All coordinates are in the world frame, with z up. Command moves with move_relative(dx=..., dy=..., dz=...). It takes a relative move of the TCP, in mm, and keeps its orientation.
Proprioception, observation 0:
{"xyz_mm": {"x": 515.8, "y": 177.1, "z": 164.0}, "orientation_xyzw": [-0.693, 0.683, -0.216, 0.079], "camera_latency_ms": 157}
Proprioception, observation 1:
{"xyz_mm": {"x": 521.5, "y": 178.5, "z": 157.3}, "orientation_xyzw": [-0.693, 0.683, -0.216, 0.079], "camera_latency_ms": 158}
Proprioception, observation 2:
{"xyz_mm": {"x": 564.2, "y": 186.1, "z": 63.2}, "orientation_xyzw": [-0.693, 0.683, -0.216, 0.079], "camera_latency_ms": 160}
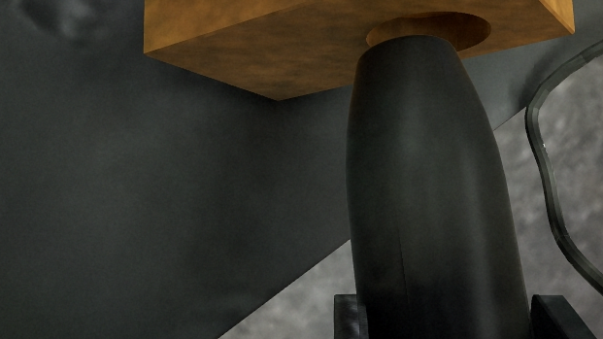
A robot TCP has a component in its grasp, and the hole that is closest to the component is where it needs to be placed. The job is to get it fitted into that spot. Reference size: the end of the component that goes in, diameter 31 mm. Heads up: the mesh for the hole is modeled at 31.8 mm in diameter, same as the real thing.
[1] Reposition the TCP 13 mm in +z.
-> move_relative(dx=0.0, dy=0.0, dz=13.0)

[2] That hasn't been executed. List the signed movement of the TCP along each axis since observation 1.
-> {"x": 42.7, "y": 7.6, "z": -94.1}
